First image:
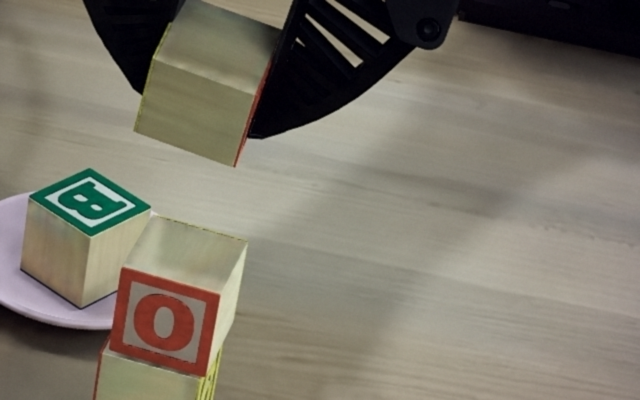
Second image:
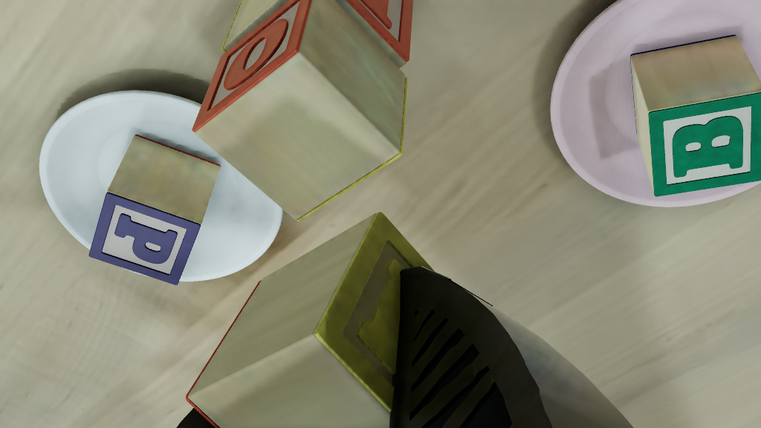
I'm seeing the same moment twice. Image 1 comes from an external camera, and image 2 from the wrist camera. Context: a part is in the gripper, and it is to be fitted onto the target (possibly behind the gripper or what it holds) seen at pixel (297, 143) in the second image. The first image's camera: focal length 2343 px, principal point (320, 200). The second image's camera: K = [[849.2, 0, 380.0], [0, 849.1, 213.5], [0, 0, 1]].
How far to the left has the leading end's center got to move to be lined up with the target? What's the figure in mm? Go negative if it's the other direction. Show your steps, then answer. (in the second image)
Leading end at (371, 305), target at (297, 143)
Gap along the axis ≈ 33.3 mm
Pushed straight on, it lands at (383, 185)
Its miss has a component of 91.6 px to the right
Scale that way ≈ 5.03 px/mm
Offset = 91.6 / 5.03 = 18.2 mm
Final answer: 18.2
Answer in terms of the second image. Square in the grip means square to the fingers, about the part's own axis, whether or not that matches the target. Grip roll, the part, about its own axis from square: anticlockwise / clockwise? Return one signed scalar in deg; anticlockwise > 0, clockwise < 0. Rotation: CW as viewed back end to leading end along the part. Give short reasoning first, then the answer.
Across its leading end, its midline runs from (316, 246) to (424, 361)
Square in the fingers, that would run from (318, 245) to (422, 362)
So it's rolled about 2° anticlockwise
Final answer: 2
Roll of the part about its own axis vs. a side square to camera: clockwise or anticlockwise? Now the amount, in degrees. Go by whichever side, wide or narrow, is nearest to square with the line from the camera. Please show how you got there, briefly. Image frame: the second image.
Across its leading end, its midline runs from (316, 246) to (424, 361)
Square to the camera, that would run from (295, 270) to (448, 341)
So it's rolled about 30° clockwise
Final answer: clockwise, 30°
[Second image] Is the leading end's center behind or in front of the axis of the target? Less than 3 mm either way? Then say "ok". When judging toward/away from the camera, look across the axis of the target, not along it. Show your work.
The second image: leading end at (371, 305), target at (297, 143)
The first image: leading end at (198, 117), target at (185, 253)
Let g be the gap along the axis, d the offset away from the second image's camera, and s the offset to the right in the second image
s ≈ 18.2 mm
In the second image it looks 24.2 mm out along the axis: 0.6 g + 0.8 d - 0.07 s = 24.2
In the first image it looks -2.9 mm across the axis (right is positive): 0.87 d - 0.49 s = -2.9
Solving: g = 33.2 mm, d = 6.9 mm
Final answer: behind
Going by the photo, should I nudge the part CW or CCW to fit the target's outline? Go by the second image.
Nudge it 2° CW.
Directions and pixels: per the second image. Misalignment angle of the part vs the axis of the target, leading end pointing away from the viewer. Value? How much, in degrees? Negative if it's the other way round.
2
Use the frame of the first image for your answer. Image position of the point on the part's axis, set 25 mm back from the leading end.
(216, 54)
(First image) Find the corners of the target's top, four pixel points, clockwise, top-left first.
(152, 212), (249, 240), (220, 295), (120, 267)
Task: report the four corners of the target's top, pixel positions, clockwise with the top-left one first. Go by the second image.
(189, 131), (296, 48), (404, 155), (297, 223)
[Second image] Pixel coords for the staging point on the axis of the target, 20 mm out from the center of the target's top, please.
(281, 209)
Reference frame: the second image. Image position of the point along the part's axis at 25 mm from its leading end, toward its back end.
(322, 413)
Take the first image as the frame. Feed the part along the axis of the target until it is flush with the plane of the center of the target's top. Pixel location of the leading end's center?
(182, 215)
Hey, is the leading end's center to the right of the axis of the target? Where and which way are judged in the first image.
no
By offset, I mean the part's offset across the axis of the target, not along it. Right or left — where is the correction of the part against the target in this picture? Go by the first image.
Right
